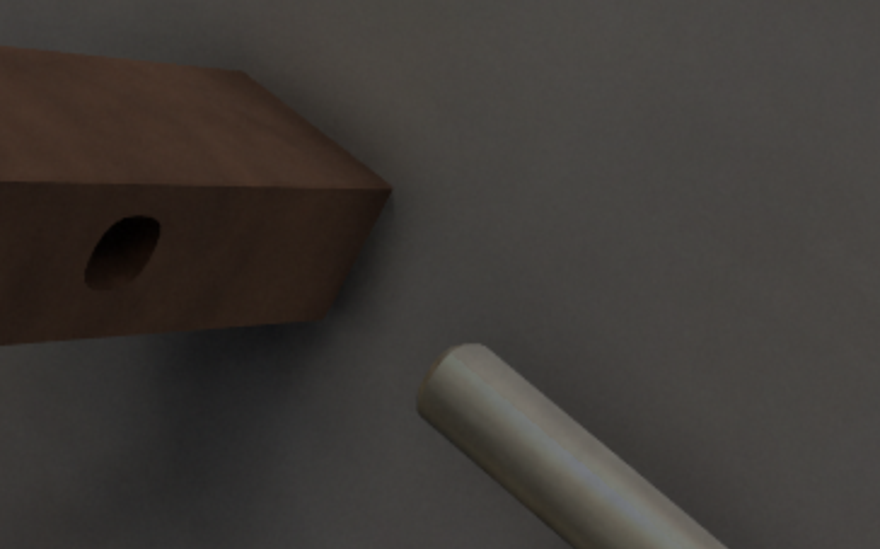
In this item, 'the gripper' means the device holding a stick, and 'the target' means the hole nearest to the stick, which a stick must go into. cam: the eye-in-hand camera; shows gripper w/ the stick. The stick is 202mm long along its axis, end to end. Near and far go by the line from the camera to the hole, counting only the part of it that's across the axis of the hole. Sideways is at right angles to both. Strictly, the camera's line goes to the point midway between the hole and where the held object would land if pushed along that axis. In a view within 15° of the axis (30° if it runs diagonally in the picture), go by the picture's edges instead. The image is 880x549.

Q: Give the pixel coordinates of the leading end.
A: (444, 374)

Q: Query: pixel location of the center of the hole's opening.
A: (122, 253)

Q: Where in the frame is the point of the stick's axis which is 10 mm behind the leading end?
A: (544, 456)

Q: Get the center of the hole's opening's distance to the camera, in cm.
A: 14.3 cm

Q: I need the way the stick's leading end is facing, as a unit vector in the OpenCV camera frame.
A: [-0.66, -0.53, 0.53]

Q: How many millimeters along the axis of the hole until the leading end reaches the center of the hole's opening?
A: 29.1 mm

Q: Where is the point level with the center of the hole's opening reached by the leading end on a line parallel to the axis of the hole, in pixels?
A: (194, 166)

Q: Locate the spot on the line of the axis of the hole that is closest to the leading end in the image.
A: (364, 471)

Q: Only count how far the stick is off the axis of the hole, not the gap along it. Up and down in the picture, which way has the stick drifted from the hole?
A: Up

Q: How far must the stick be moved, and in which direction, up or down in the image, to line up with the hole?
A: 9.3 mm down
